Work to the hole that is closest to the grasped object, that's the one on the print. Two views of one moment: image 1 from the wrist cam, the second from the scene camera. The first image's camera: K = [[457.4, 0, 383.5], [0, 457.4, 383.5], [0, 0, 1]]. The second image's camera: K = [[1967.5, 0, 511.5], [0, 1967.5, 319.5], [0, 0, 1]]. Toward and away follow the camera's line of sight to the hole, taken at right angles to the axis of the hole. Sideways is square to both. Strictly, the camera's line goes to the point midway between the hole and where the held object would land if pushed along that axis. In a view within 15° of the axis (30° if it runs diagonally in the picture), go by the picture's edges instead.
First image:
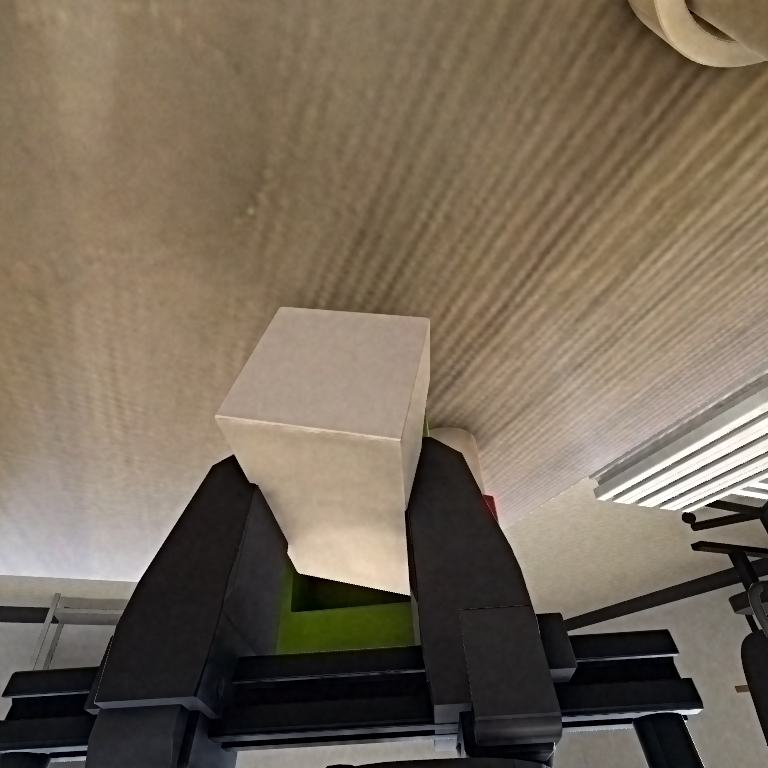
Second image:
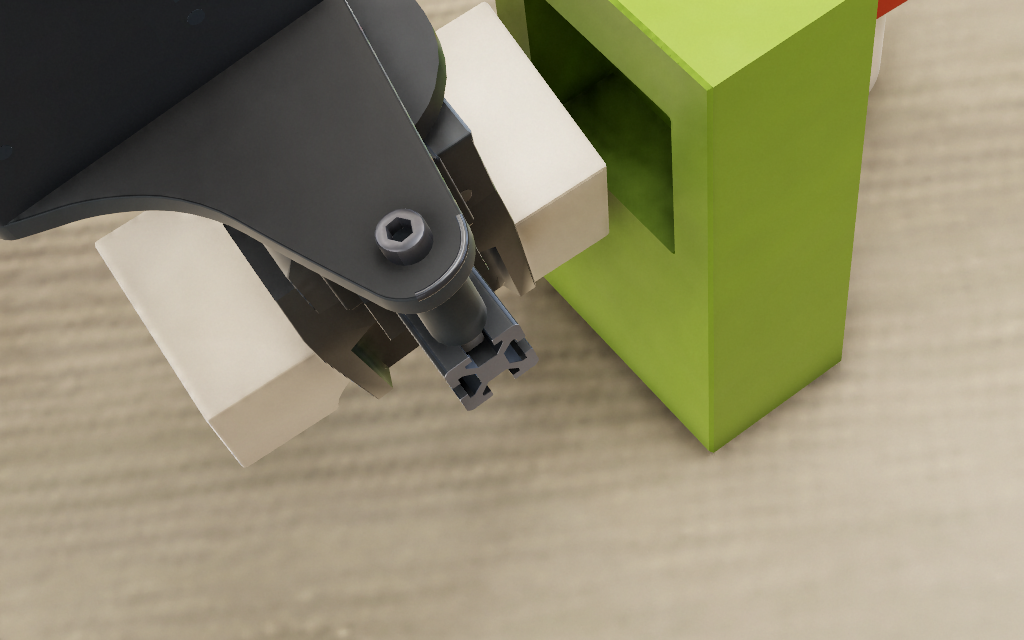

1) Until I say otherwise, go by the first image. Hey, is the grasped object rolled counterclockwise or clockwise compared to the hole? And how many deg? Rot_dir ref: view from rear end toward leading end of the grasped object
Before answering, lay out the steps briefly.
Across its leading end, its midline runs from (315, 523) to (422, 541)
Matched to the hole, that would run from (312, 536) to (423, 528)
So it's rolled about 15° clockwise
So: Clockwise, 15°

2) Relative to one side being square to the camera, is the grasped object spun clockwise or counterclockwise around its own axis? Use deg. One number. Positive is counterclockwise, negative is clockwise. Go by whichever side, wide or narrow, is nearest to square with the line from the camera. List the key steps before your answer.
Across its leading end, its midline runs from (315, 523) to (422, 541)
Square to the camera, that would run from (313, 545) to (421, 518)
So it's rolled about 25° clockwise
So: -25

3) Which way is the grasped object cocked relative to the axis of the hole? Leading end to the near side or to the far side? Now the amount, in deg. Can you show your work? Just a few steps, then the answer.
Leading end at (367, 532)
50 mm back along its center line: (341, 411)
If it were straight, that would be at (317, 437)
The difference has a component of 12.3 px to the far side
At about 4.41 px/mm, that's 12.3 / 4.41 = 2.8 mm
Its rear end leans asin(2.8 / 50) = 3° that way, so its leading end points to the near side
So: Near side, 3°

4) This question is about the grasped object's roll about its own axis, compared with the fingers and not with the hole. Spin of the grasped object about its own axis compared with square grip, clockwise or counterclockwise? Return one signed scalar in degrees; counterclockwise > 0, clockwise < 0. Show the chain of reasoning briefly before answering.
Across its leading end, its midline runs from (315, 523) to (422, 541)
Square in the fingers, that would run from (312, 536) to (423, 528)
So it's rolled about 15° clockwise
So: -15
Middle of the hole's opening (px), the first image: (352, 544)
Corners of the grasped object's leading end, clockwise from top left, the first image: (330, 478), (430, 493), (413, 598), (297, 575)
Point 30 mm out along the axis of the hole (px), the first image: (323, 501)
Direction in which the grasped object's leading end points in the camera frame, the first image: [0.07, 0.69, 0.72]
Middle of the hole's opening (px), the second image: (599, 119)
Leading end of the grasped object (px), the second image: (552, 119)
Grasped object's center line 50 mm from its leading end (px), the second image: (251, 309)
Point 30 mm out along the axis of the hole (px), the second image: (425, 232)
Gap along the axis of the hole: 4.4 mm
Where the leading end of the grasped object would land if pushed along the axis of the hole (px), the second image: (577, 103)
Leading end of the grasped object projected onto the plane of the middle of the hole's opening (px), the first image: (370, 537)
